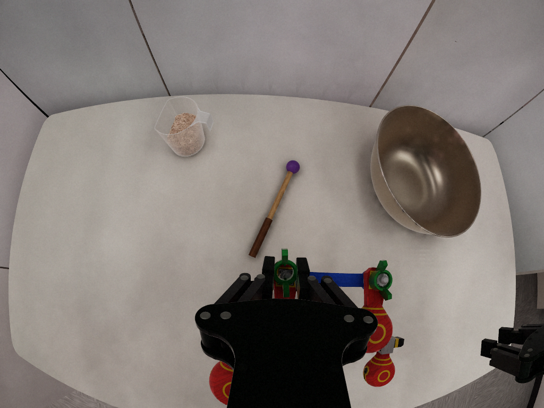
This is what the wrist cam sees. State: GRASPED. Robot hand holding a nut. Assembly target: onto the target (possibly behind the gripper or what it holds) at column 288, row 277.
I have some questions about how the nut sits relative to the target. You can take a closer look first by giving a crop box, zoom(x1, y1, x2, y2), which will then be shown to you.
zoom(240, 240, 340, 340)
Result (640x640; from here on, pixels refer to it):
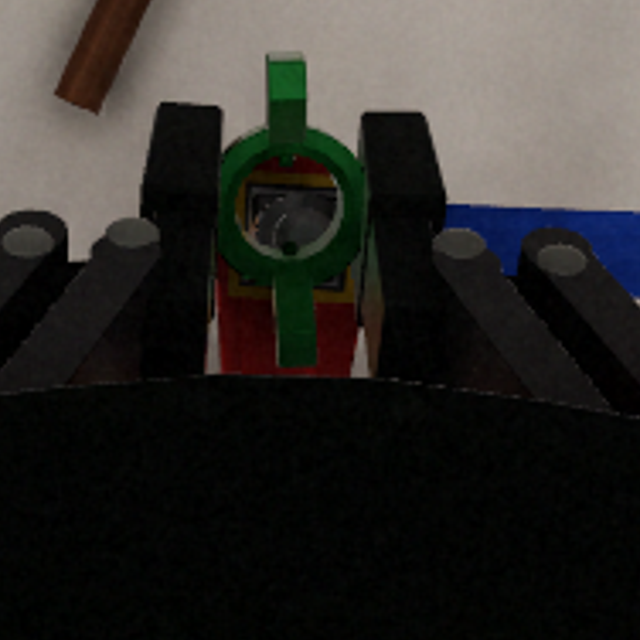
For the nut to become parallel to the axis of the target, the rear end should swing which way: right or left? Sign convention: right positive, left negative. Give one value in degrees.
4
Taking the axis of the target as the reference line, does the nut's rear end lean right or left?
left
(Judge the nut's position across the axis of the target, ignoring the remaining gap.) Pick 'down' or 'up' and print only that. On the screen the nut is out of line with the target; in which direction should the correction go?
down
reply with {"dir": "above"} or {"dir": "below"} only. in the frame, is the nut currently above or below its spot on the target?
{"dir": "above"}
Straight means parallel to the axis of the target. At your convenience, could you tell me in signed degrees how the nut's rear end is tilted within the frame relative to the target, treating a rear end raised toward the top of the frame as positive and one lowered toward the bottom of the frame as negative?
-5°
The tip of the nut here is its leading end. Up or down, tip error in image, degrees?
Up 5°
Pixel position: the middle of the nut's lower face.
(285, 198)
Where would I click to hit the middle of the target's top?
(307, 239)
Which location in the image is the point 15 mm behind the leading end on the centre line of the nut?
(291, 212)
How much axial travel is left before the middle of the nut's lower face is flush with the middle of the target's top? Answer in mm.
Can't tell exactly when looking along the axis: about 0 to 6 mm. A side view would help.
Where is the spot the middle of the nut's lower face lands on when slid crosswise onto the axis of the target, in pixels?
(308, 239)
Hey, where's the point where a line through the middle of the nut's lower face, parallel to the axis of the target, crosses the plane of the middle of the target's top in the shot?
(284, 198)
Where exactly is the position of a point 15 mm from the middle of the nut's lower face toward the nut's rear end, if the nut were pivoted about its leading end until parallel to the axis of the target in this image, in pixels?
(301, 200)
